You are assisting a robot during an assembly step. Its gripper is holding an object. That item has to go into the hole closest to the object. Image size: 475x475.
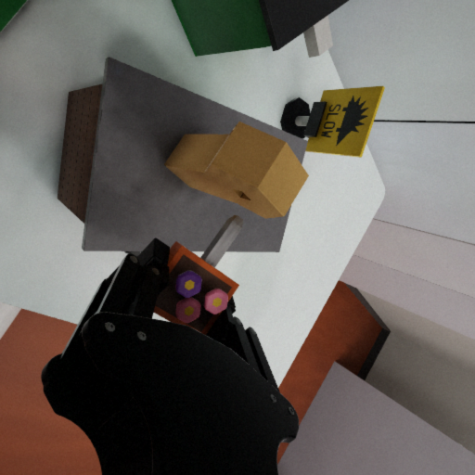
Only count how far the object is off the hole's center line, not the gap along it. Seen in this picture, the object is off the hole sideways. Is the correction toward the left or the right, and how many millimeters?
Toward the left, 5 mm
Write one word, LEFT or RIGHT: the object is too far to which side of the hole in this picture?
RIGHT
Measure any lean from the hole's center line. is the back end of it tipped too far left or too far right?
left
